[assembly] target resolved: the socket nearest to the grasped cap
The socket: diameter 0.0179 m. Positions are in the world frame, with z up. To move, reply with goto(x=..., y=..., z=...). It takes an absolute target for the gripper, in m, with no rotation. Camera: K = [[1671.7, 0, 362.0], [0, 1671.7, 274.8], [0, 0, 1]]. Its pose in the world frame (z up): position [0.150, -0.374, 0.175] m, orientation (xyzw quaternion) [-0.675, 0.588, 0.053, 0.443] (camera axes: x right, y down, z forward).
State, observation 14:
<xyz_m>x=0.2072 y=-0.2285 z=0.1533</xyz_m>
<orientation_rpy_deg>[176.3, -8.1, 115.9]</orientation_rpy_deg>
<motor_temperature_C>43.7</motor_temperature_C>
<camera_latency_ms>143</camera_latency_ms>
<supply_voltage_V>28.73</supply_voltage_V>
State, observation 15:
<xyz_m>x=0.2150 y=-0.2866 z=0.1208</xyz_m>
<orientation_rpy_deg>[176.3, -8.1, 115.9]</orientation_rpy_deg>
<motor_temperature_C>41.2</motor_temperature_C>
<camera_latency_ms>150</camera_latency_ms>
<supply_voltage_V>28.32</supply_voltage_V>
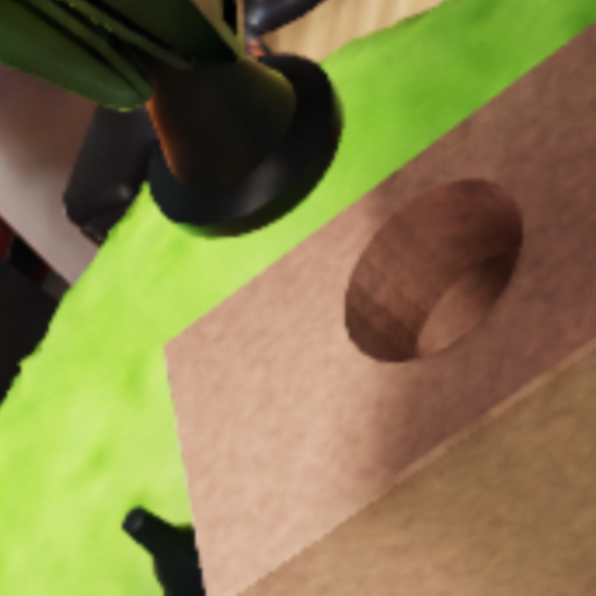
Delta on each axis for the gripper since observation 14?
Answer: x=0.0078 y=-0.0581 z=-0.0325
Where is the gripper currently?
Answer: x=0.2150 y=-0.2866 z=0.1208
